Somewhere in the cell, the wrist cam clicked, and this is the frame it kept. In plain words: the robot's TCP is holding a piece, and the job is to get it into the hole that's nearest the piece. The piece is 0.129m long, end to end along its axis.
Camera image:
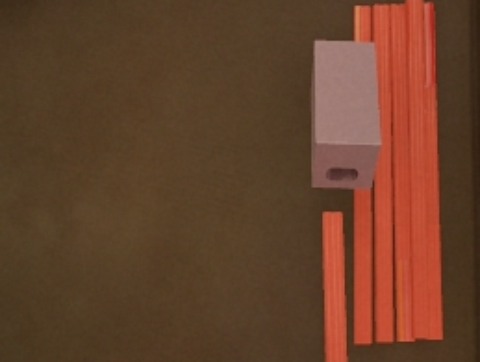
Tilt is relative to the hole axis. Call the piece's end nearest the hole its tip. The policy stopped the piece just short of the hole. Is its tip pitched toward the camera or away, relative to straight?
Its tip is pitched toward the camera.

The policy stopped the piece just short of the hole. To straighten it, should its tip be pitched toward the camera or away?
Its tip should be pitched away from the camera.

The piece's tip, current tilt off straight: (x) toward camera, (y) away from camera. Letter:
x

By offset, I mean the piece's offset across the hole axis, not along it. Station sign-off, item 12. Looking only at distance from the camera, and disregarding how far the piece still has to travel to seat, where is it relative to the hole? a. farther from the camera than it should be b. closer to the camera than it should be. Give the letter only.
a

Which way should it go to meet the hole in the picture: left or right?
Right

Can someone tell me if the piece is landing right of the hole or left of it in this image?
It's landing left of it.
